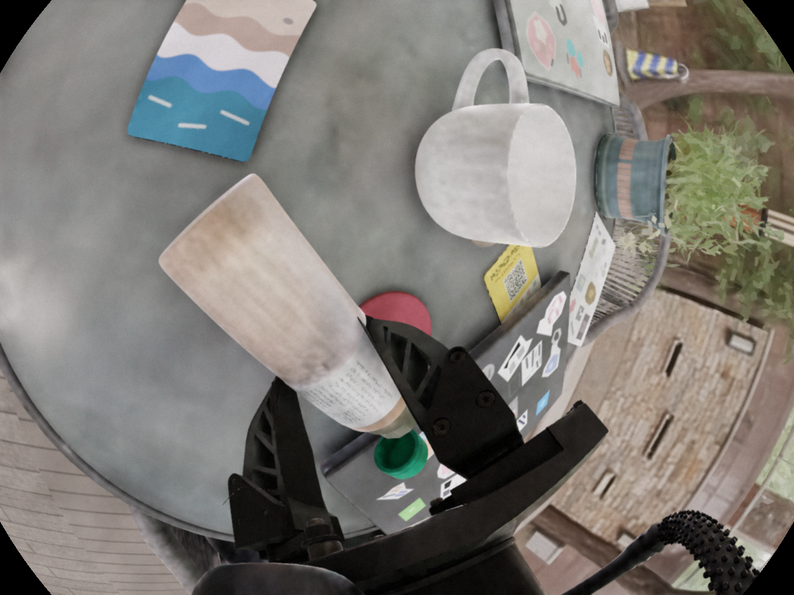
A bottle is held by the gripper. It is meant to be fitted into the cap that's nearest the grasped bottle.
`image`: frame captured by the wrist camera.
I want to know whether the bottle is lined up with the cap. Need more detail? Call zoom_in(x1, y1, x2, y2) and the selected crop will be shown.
zoom_in(220, 230, 530, 540)
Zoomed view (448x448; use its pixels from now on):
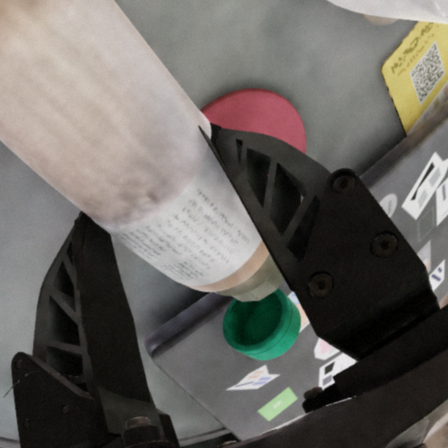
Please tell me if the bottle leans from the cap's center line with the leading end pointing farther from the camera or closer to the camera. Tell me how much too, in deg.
7° farther
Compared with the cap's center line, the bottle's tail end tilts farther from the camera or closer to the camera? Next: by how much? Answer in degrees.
7° closer
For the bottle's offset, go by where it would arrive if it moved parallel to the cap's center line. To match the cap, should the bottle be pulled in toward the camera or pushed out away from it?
Pushed out
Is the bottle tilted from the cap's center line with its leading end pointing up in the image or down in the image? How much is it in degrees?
1° up
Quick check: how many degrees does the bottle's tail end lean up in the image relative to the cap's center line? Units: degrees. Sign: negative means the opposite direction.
-1
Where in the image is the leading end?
(254, 267)
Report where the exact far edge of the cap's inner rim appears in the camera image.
(236, 301)
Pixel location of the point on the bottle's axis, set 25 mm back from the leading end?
(228, 243)
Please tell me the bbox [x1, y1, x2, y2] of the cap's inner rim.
[227, 289, 282, 345]
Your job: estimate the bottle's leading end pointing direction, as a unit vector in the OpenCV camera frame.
[0.46, 0.67, 0.58]
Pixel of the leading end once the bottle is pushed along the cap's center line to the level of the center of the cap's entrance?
(289, 298)
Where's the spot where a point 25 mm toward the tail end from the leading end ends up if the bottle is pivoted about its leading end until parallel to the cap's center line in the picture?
(224, 240)
